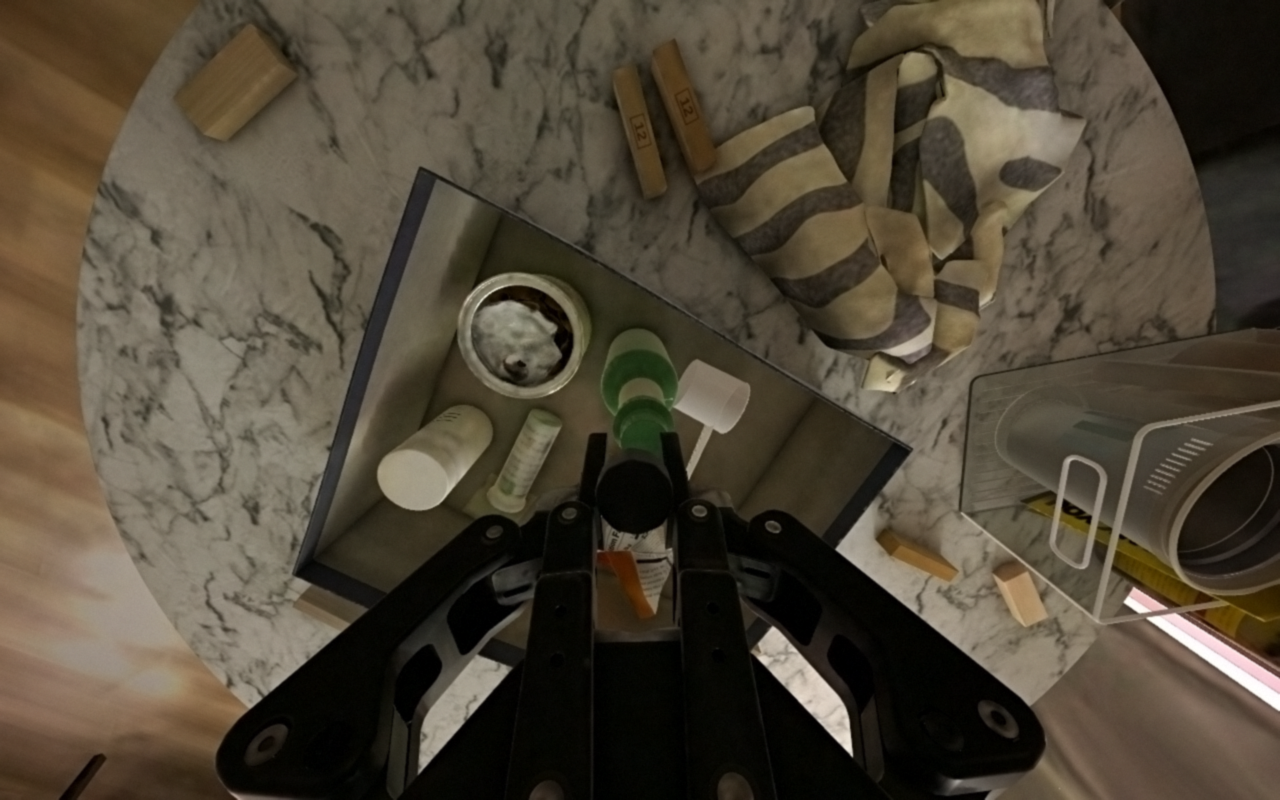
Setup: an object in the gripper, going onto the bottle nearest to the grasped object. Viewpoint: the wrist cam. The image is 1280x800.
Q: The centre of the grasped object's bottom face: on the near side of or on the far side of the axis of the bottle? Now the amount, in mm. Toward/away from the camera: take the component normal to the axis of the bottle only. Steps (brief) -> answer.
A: Leading end at [634, 481], bottle at [644, 442]
Gap along the axis ≈ 37.1 mm
Pushed straight on, it lands at [633, 435]
Its miss has a component of 7.5 px to the near side
Scale that way ≈ 2.23 px/mm
Offset = 7.5 / 2.23 = 3.4 mm
Final answer: Near side, 3.4 mm
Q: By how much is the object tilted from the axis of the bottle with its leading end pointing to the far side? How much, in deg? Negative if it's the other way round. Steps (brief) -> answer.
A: If it were straight, the object would be seen about 30° from end-on
It's seen about 19° from end-on
Its back end leans 30 - 19 = 11° to the near side, so its leading end points to the far side
Final answer: 11
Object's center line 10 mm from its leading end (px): [634, 493]
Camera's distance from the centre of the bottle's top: 16.2 cm
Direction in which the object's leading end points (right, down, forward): [-0.01, -0.13, 0.99]
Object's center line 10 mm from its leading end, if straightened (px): [634, 498]
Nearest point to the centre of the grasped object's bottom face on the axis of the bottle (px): [648, 489]
